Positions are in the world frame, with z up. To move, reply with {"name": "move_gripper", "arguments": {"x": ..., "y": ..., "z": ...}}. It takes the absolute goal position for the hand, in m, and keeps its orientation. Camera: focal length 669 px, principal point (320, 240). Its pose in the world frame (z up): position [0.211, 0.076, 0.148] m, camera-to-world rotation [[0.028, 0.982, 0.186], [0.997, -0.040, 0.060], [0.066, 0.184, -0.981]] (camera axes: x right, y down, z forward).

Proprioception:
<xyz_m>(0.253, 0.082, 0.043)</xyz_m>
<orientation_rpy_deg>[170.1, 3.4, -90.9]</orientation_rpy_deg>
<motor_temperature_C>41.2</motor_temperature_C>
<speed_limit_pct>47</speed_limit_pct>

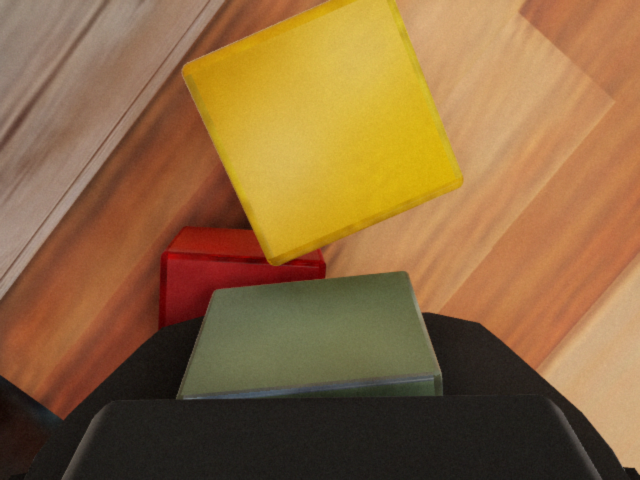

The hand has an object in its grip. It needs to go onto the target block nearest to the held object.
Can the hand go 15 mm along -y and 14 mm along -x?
{"name": "move_gripper", "arguments": {"x": 0.239, "y": 0.067, "z": 0.043}}
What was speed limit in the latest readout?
47%
